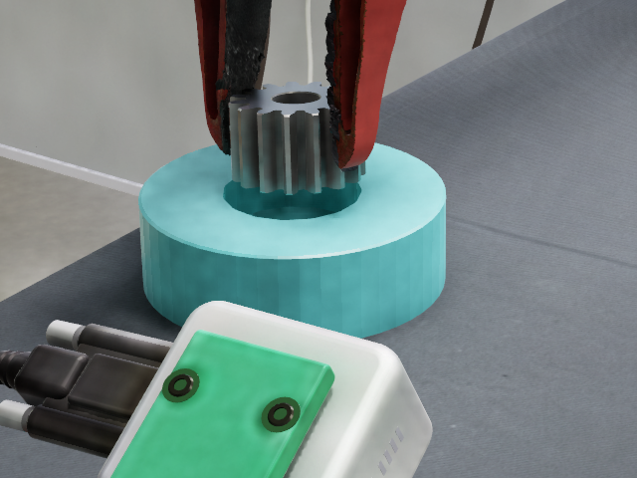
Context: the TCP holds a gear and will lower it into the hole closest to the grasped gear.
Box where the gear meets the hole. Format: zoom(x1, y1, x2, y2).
zoom(160, 0, 470, 310)
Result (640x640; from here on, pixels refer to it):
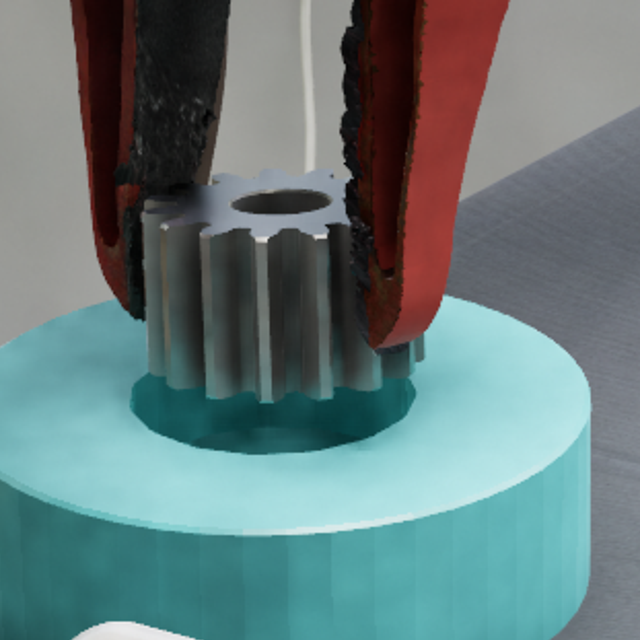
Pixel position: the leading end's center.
(286, 362)
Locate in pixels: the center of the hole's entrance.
(272, 395)
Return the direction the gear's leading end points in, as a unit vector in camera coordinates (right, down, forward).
[0.03, 0.95, 0.31]
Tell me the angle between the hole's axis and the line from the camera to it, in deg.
66
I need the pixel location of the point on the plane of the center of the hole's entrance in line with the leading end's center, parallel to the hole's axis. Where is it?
(287, 400)
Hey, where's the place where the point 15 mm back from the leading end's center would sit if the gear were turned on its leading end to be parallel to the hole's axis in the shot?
(283, 271)
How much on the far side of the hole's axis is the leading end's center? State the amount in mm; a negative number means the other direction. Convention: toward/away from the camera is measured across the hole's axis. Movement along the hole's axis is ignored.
-2.2
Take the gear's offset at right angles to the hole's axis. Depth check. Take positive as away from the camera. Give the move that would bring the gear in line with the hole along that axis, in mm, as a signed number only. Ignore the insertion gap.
+2.2
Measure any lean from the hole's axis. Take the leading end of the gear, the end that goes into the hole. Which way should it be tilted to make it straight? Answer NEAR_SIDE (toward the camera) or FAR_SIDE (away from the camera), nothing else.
FAR_SIDE
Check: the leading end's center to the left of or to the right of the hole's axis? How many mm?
2.2 mm right
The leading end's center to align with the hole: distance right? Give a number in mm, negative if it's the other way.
-2.2
